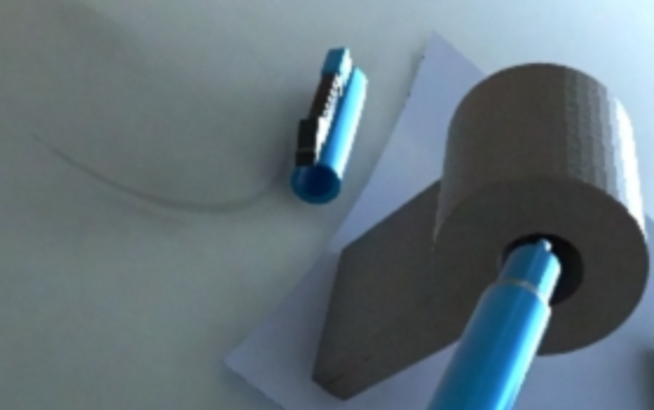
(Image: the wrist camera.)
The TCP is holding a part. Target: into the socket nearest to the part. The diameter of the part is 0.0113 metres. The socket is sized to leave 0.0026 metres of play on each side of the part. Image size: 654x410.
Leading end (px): [544, 244]
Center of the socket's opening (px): [540, 270]
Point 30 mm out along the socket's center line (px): [540, 371]
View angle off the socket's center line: 34 deg
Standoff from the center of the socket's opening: 12.8 mm
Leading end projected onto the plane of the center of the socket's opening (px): [544, 205]
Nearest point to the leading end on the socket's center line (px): [540, 310]
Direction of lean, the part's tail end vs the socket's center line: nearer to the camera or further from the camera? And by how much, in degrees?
6 deg nearer
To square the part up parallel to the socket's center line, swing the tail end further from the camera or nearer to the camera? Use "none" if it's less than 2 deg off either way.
Further
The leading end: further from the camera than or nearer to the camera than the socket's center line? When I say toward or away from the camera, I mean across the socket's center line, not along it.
Nearer
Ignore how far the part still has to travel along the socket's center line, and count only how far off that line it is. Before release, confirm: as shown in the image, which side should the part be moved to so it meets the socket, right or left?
Left
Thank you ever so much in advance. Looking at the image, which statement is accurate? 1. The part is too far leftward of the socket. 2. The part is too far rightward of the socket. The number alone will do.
2
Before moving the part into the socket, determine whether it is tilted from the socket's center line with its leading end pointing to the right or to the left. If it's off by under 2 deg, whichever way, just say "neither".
Right
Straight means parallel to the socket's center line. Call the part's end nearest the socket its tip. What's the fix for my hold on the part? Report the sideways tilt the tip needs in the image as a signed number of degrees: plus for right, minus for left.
-12°
